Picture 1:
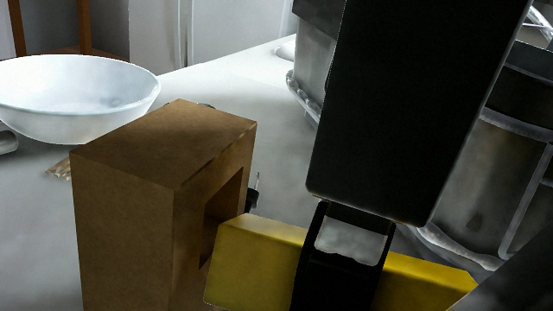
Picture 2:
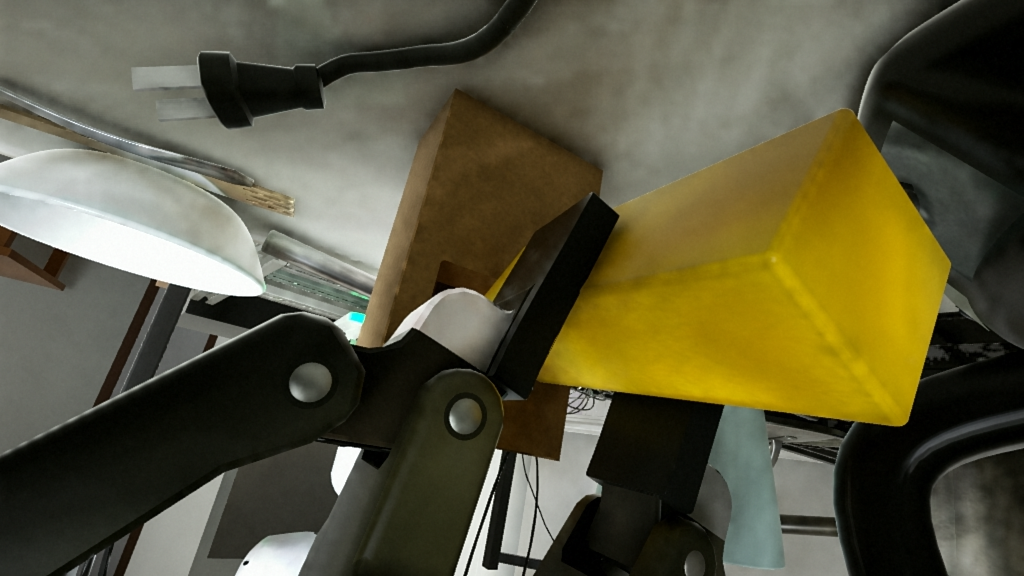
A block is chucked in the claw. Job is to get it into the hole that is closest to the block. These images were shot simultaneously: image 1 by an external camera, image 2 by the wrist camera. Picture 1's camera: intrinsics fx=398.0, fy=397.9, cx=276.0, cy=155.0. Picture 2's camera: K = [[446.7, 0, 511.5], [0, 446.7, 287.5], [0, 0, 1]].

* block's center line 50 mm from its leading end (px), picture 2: [666, 292]

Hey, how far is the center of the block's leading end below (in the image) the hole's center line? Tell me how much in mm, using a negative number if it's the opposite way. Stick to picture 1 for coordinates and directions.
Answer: +12.2

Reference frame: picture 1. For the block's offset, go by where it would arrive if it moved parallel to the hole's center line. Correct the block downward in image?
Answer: No
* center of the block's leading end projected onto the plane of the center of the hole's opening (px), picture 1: [206, 245]
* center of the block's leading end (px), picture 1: [225, 253]
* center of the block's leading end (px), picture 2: [532, 313]
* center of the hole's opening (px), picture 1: [222, 216]

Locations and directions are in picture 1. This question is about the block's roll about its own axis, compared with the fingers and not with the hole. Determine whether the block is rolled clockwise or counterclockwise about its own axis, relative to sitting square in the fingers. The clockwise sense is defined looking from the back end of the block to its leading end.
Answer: clockwise
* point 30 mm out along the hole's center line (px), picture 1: [295, 243]
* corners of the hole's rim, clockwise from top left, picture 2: [441, 258], [535, 293], [517, 393], [412, 366]

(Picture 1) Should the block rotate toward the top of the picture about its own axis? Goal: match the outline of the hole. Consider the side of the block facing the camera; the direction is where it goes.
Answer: no

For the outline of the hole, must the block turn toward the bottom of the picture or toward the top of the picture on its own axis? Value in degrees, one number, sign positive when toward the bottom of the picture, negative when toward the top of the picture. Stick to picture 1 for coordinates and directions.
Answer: +25
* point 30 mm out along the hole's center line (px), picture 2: [538, 311]
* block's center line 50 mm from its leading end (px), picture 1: [364, 294]
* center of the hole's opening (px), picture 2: [479, 326]
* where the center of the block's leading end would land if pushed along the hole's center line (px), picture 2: [518, 317]

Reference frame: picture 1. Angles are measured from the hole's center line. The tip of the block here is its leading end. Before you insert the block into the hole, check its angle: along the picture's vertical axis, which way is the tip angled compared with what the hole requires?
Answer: Down

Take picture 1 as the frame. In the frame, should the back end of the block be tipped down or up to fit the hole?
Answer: down

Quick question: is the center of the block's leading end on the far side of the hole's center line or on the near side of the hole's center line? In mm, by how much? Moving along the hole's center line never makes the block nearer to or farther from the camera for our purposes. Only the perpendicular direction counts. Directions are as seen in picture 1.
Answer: near side, 4.1 mm

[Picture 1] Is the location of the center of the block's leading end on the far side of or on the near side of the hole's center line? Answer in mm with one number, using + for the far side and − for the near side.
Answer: -4.1
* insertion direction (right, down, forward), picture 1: [-0.93, -0.29, 0.24]

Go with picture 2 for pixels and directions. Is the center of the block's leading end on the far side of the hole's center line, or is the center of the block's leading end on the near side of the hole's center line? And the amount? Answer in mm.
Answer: far side, 12.9 mm

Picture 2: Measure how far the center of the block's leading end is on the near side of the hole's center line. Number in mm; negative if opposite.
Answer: -12.9
